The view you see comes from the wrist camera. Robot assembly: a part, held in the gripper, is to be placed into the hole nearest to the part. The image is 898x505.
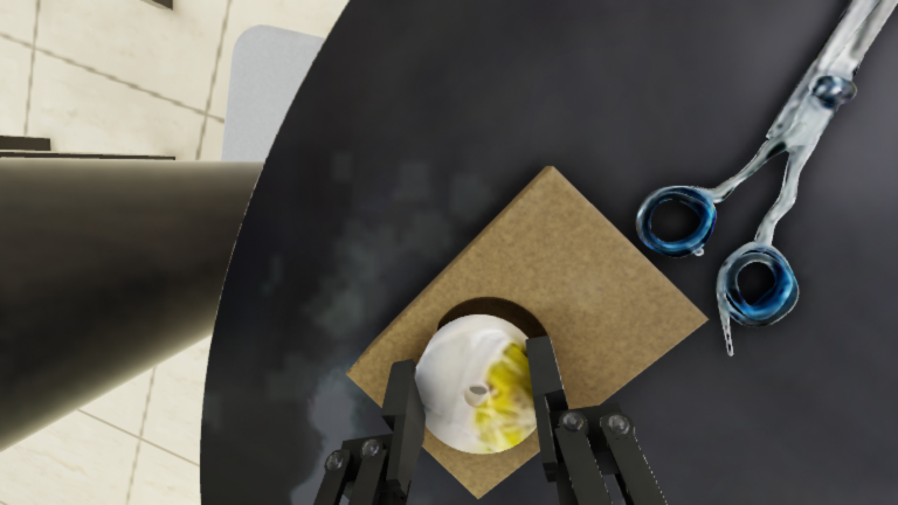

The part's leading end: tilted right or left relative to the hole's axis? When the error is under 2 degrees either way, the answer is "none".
none
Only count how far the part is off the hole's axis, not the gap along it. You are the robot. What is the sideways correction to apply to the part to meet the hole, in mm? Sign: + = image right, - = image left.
+2.0 mm
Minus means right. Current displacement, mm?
2.0 mm
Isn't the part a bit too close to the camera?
No
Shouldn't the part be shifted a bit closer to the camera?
Yes
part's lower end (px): (482, 369)
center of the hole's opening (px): (490, 354)
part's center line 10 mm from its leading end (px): (479, 383)
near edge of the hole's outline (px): (499, 297)
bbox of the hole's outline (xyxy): [430, 296, 552, 408]
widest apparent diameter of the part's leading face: 119 px
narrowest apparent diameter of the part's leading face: 107 px
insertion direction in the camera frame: [0.16, -0.20, 0.97]
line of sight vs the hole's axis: 25 degrees
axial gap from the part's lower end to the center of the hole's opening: 1.1 mm
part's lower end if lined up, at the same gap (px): (490, 355)
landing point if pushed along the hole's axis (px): (482, 368)
